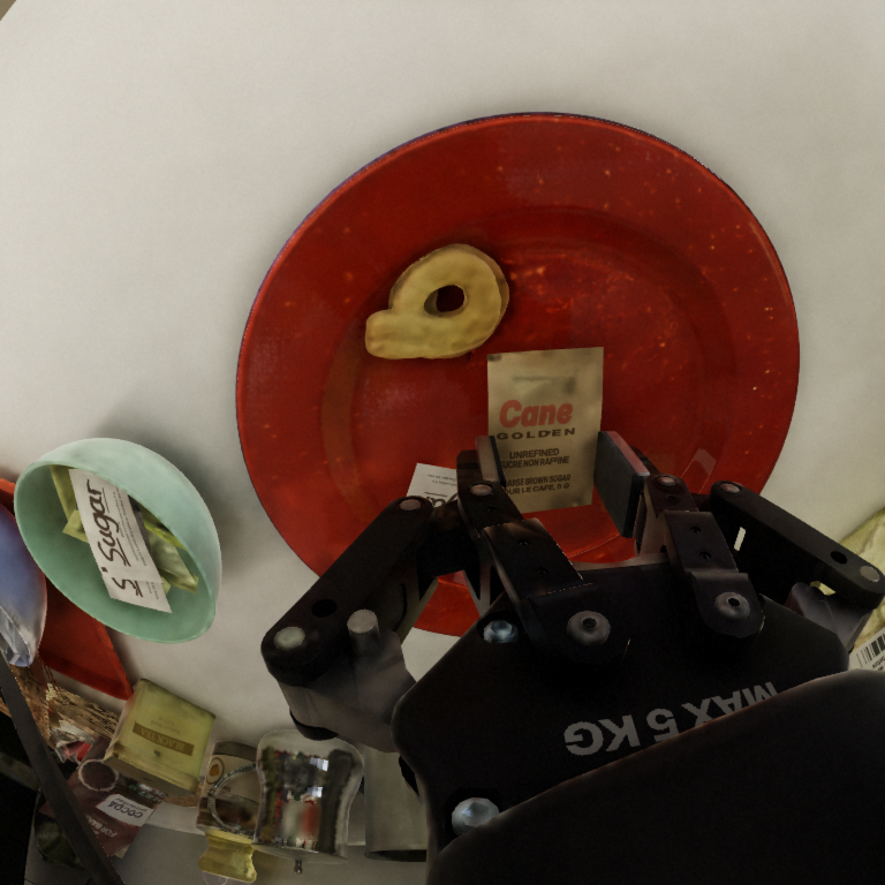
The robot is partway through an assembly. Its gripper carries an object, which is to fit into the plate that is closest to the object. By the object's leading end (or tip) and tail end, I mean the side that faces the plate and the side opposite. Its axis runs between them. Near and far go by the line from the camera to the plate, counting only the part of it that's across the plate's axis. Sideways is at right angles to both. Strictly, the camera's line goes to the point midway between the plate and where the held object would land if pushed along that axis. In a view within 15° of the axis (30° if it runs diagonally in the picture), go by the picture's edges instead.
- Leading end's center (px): (544, 434)
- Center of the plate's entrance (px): (551, 452)
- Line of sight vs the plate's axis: 35 degrees
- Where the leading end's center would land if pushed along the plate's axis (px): (532, 409)
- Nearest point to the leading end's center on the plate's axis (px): (563, 480)

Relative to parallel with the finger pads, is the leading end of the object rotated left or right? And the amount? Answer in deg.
Hard to tell from this view: probably between 23 degrees left and 11 degrees right. I'd look again from closer, or from another side.

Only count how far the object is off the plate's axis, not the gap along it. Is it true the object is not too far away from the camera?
Yes

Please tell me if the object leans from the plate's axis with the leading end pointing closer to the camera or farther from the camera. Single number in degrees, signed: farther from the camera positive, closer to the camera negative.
8

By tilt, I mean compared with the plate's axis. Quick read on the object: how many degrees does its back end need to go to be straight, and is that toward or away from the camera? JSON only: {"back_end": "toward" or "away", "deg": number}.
{"back_end": "away", "deg": 8}
